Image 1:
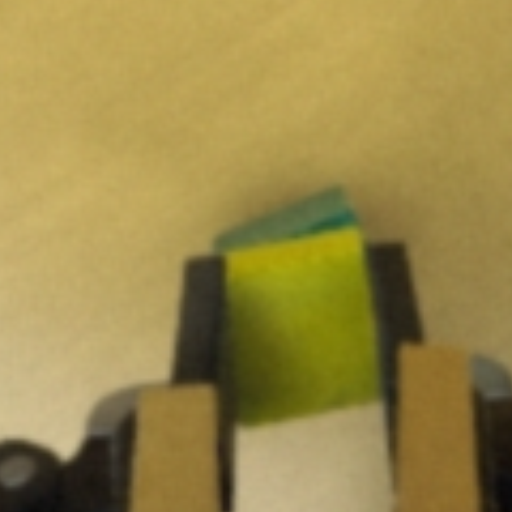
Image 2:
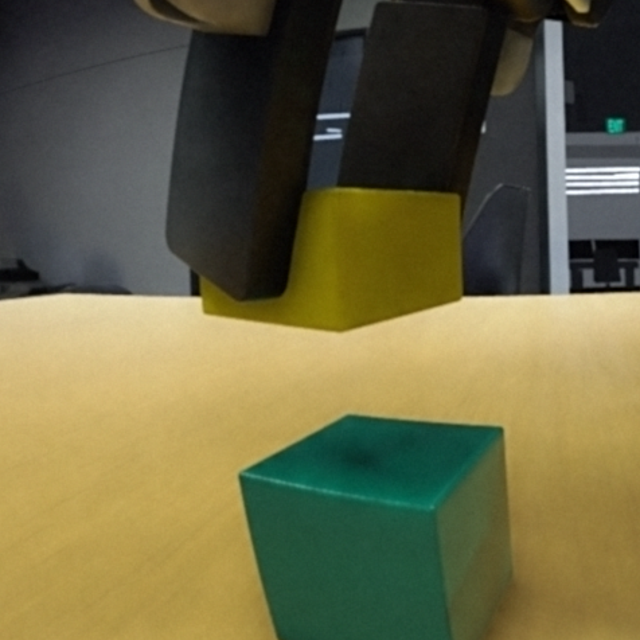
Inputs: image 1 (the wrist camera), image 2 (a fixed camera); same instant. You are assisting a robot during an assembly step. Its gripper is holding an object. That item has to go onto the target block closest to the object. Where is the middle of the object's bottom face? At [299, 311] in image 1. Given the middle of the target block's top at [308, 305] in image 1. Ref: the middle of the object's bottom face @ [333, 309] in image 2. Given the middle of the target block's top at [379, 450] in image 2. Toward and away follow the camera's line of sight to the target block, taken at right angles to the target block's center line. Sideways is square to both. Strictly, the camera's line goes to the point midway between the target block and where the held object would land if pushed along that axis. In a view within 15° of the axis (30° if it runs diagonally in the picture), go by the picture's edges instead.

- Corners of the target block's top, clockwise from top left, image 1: [207, 270], [352, 209], [407, 340], [265, 400]
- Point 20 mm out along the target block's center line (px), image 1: [314, 338]
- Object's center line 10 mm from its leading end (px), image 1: [300, 330]
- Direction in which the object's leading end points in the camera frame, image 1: [-0.01, -0.16, 0.99]
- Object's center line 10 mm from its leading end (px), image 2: [329, 233]
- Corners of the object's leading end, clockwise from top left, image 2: [200, 315], [328, 293], [464, 301], [340, 334]
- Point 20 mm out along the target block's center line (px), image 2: [368, 303]
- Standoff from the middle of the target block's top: 19.2 mm
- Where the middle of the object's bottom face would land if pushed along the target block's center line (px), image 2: [345, 447]
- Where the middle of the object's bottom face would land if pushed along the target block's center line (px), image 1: [295, 282]
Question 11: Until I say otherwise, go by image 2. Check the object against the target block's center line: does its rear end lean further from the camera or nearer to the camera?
Nearer
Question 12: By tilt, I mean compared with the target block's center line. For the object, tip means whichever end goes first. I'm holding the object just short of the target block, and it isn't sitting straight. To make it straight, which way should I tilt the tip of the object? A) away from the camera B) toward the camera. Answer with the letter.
B
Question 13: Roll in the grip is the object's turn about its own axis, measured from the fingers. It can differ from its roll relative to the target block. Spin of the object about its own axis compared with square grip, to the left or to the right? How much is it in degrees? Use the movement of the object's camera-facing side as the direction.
Right, 6°
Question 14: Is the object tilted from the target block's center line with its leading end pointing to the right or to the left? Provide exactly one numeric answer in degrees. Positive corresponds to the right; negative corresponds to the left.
1
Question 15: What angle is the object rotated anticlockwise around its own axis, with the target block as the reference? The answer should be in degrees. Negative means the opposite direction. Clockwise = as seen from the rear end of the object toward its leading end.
-11
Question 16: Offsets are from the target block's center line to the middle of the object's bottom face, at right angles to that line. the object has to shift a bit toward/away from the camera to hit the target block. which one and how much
toward, 2.2 mm
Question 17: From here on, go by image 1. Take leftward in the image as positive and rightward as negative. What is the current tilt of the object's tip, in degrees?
-2°
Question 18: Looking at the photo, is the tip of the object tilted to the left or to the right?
To the right.
